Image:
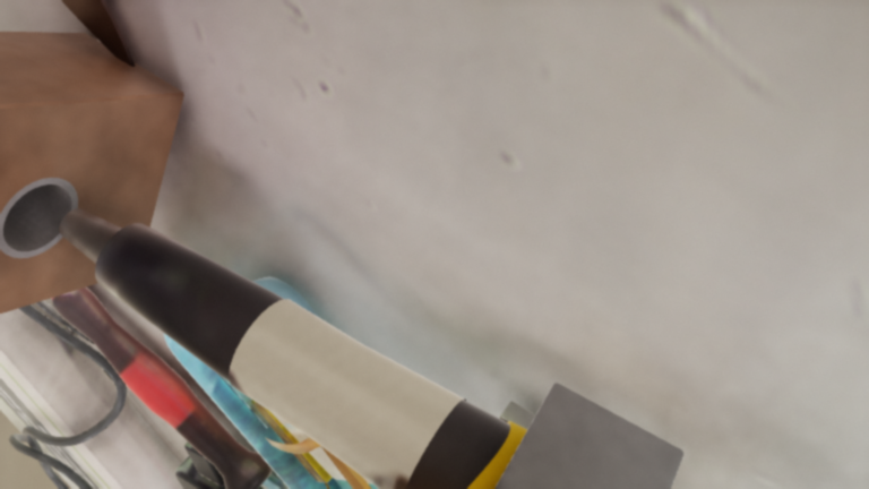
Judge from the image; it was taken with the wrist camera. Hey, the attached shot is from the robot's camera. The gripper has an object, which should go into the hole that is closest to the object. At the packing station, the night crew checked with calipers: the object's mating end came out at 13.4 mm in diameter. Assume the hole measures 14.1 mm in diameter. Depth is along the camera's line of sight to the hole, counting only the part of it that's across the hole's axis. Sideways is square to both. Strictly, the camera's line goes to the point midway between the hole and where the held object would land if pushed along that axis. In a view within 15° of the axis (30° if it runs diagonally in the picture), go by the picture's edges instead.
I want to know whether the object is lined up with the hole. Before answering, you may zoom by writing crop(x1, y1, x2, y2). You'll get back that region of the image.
crop(0, 100, 320, 420)
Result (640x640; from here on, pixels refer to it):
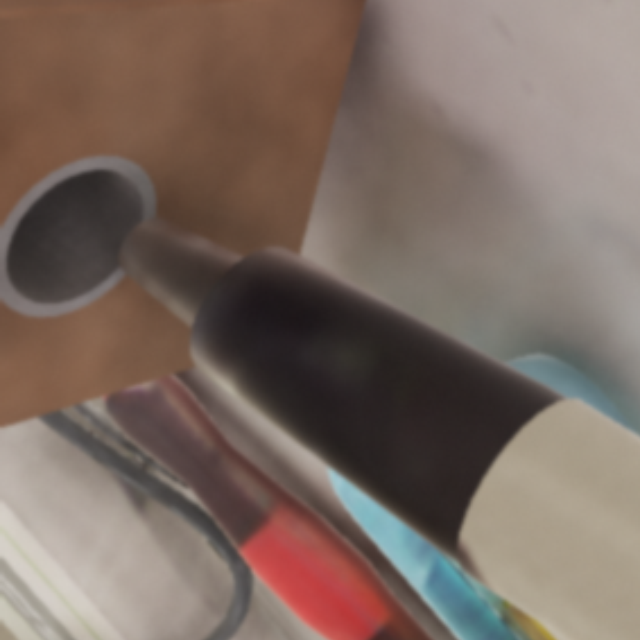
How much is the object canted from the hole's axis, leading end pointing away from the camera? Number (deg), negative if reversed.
-1
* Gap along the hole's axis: 4.8 mm
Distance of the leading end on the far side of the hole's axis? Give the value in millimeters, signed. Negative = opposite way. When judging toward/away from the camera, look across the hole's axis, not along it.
2.0
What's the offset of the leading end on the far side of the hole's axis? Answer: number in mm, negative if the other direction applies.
2.0
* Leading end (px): (145, 246)
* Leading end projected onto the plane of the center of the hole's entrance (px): (110, 221)
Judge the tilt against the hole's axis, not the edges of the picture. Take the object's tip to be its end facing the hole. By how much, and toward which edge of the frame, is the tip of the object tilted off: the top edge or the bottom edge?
3° toward the bottom edge
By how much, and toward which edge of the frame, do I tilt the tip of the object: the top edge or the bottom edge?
3° toward the top edge
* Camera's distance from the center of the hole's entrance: 16.3 cm
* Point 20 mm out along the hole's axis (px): (228, 346)
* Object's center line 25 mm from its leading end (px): (348, 375)
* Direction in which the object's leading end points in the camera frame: [-0.84, -0.46, 0.27]
